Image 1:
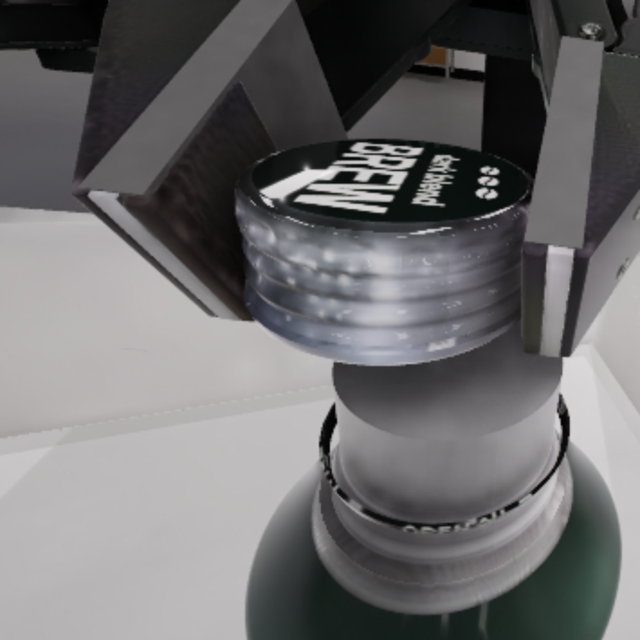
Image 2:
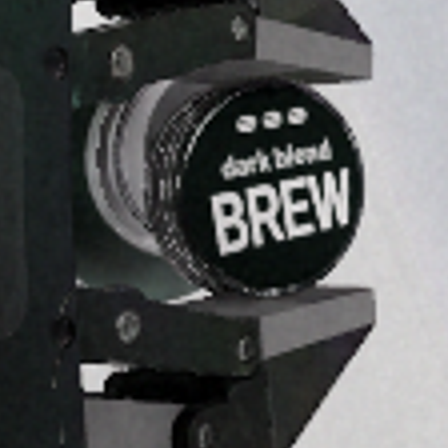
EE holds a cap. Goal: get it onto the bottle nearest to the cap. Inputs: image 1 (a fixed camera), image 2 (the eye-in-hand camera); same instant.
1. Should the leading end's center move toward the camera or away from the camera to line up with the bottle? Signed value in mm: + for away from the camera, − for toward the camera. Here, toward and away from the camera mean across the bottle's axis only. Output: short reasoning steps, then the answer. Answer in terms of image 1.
Image 1: leading end at [405, 288], bottle at [454, 354]
Image 2: leading end at [236, 189], bottle at [224, 148]
Let g be the gap along the axis, d the offset away from image 1's camera, and s the offset to the right in image 1
s ≈ -7.2 mm
In image 1 it looks 9.7 mm out along the axis: 0.78 g + 0.62 d + 0.03 s = 9.7
In image 2 it looks 1.3 mm out along the axis: 0.39 g - 0.91 d - 0.13 s = 1.3
Solving: g = 9.7 mm, d = 3.8 mm
So: -3.8
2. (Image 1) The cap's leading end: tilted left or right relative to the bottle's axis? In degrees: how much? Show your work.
Leading end at [405, 288]
10 mm back along its center line: [403, 226]
If it were straight, that would be at [403, 227]
The difference has a component of 0.1 px left
At about 7.66 px/mm, that's 0.1 / 7.66 = 0.0 mm
Its rear end leans asin(0.0 / 10) = 0° that way
So: 0°
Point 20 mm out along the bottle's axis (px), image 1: [458, 238]
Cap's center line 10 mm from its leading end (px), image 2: [258, 188]
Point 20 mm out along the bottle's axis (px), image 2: [267, 141]
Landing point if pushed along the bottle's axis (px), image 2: [217, 190]
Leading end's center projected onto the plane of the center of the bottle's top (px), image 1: [405, 341]
